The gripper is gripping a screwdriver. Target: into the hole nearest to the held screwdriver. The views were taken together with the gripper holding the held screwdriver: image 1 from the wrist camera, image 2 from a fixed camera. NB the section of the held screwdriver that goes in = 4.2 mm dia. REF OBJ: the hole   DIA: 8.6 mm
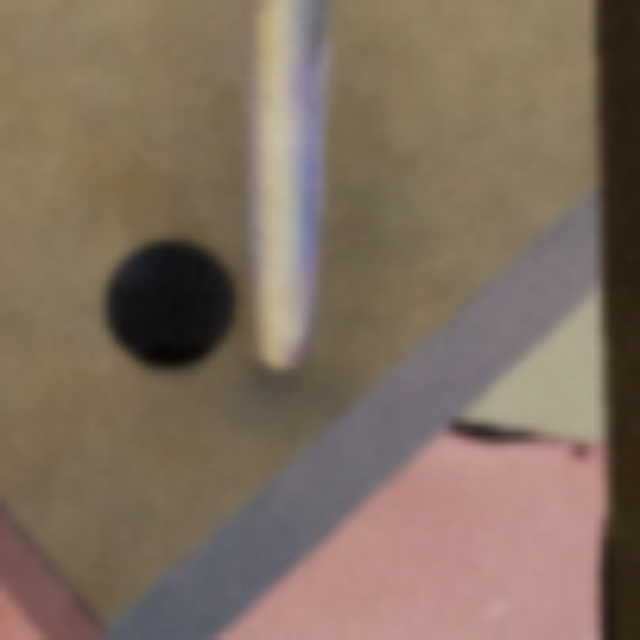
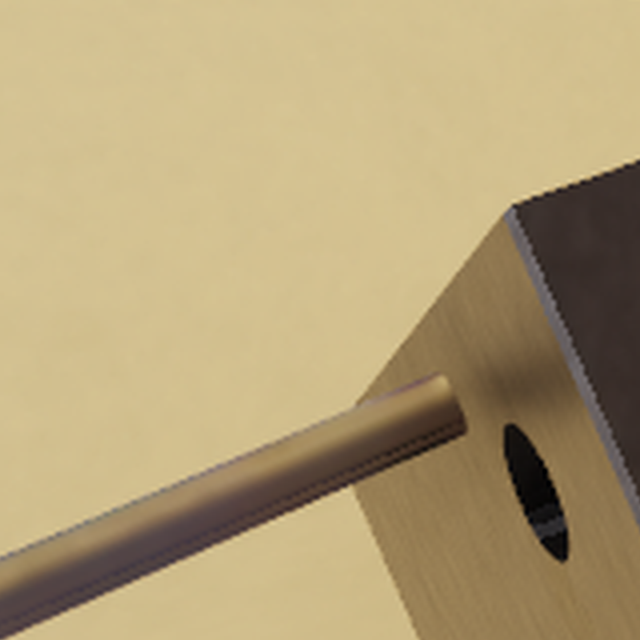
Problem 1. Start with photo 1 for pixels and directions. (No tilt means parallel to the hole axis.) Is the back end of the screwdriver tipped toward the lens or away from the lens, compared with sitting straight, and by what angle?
Away from the lens, 3°

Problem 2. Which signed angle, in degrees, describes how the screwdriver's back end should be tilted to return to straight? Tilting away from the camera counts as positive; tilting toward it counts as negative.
-3°

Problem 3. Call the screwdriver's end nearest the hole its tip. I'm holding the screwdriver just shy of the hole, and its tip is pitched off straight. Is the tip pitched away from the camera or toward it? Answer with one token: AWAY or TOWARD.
TOWARD

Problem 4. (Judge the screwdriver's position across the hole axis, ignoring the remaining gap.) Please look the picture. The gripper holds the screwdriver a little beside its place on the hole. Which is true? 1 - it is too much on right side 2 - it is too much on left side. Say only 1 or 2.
1

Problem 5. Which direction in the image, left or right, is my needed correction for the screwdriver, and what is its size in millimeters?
Left, 7.3 mm

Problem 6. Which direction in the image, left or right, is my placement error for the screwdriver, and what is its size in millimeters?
Right, 7.3 mm

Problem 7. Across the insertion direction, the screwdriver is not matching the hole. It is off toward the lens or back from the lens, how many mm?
Toward the lens, 2.9 mm.

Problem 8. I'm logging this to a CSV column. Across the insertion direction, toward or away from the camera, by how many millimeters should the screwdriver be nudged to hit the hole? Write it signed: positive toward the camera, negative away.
-2.9
